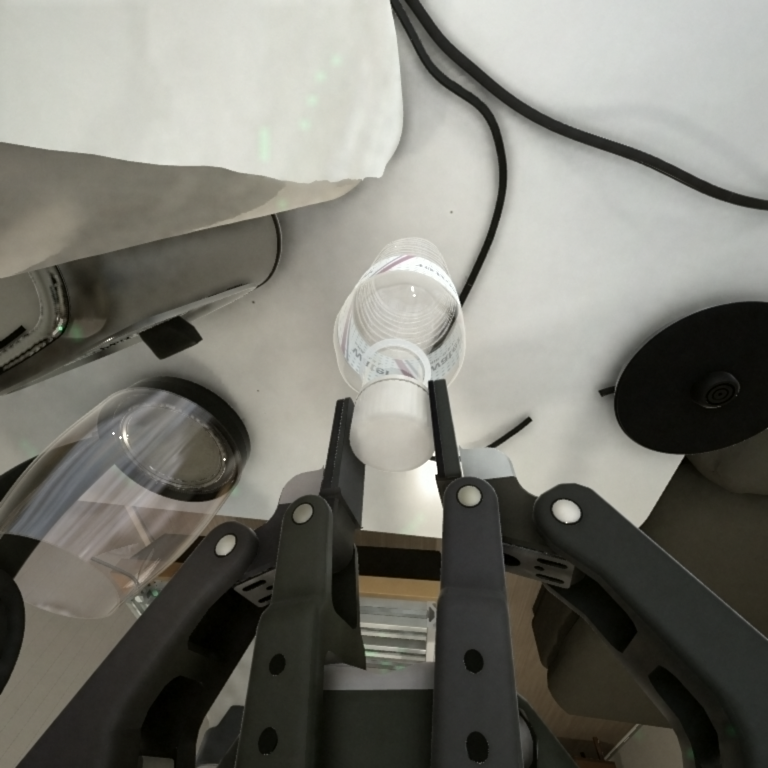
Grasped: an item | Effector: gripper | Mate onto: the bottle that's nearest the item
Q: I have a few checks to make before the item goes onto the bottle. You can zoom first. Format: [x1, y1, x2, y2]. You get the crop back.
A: [320, 370, 460, 510]
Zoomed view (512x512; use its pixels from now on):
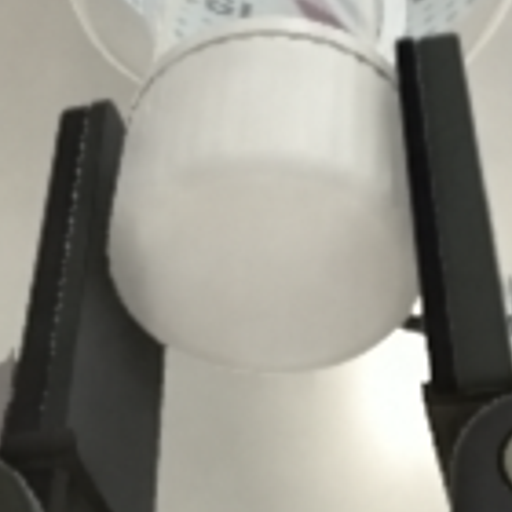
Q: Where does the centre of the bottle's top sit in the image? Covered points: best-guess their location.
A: (262, 92)
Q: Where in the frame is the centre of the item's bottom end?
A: (273, 136)
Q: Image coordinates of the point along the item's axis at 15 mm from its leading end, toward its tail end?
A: (267, 247)
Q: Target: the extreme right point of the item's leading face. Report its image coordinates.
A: (417, 152)
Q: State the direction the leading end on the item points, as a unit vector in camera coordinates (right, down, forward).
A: [0.06, -0.58, 0.81]
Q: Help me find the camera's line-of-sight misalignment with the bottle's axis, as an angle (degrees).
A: 31.9 degrees
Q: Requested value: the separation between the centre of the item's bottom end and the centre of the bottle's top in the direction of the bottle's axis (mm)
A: 4.6 mm
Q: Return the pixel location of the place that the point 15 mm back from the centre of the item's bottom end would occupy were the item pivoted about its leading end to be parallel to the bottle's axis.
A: (260, 234)
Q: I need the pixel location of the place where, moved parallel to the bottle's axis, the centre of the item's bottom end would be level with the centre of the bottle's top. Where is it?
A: (277, 110)
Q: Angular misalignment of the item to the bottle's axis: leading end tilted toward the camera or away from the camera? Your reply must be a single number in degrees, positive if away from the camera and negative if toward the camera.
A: -5.5
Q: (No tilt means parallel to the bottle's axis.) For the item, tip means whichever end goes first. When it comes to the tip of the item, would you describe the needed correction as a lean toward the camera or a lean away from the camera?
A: Away
